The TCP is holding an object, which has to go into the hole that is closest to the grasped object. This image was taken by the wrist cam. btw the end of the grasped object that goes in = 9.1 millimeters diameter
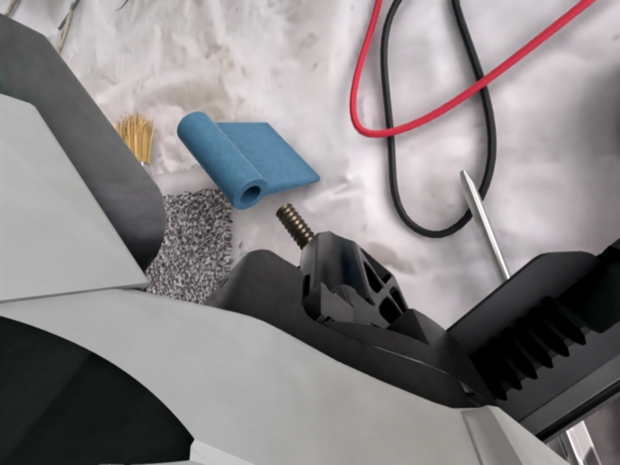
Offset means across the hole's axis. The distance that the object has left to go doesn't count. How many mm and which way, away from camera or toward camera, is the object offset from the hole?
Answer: 5.0 mm away from the camera.

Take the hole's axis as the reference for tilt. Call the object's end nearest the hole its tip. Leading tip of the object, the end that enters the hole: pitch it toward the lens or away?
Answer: Toward the lens

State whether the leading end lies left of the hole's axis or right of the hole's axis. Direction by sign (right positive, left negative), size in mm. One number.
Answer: 6.5

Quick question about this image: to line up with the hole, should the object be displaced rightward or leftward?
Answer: It should be displaced leftward.
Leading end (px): (284, 210)
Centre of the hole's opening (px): (250, 194)
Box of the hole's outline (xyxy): [240, 185, 260, 203]
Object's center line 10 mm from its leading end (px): (297, 227)
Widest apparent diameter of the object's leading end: 20 px
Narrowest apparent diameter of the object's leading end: 10 px
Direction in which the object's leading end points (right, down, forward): [-0.55, -0.72, 0.43]
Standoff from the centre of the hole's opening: 13.5 mm
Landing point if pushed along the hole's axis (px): (266, 189)
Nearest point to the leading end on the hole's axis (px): (269, 216)
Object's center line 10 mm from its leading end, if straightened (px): (298, 227)
